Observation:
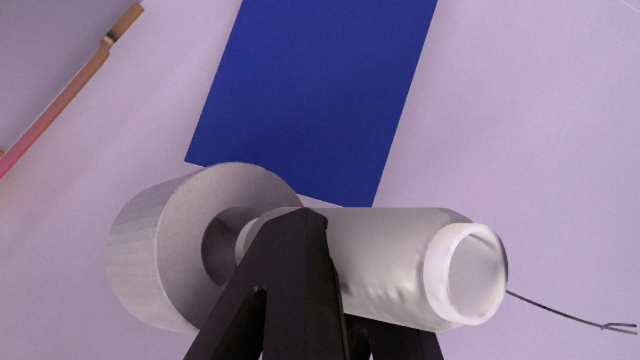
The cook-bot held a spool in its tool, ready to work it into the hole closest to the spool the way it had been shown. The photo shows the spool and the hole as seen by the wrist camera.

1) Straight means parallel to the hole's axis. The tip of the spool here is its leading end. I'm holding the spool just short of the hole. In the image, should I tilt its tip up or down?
Down
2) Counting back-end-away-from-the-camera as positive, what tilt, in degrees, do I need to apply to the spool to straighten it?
-2.3 degrees
